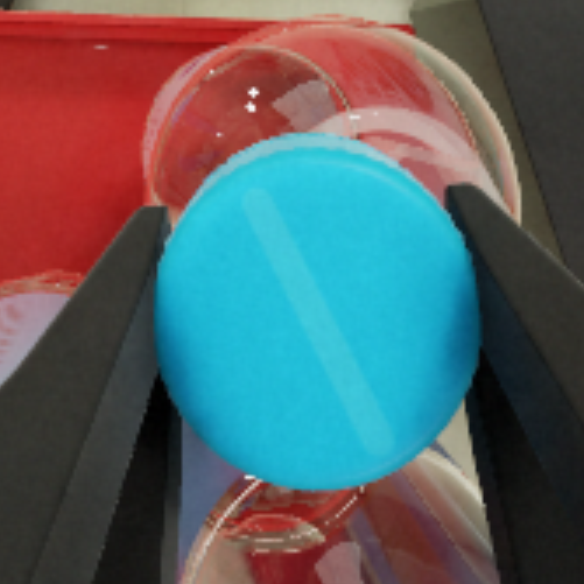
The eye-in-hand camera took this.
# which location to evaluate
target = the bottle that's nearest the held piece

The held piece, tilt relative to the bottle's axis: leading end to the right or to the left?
right
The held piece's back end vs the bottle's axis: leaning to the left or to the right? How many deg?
left, 8 degrees
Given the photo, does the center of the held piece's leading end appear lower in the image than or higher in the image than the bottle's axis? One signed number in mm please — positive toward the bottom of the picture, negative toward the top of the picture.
1.1
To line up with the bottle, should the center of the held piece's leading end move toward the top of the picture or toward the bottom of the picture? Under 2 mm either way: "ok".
ok
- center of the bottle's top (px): (420, 253)
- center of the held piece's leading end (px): (311, 276)
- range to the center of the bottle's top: 12.7 cm
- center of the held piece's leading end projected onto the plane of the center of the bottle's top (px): (301, 266)
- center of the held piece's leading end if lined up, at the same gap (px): (435, 262)
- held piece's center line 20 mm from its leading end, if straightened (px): (348, 317)
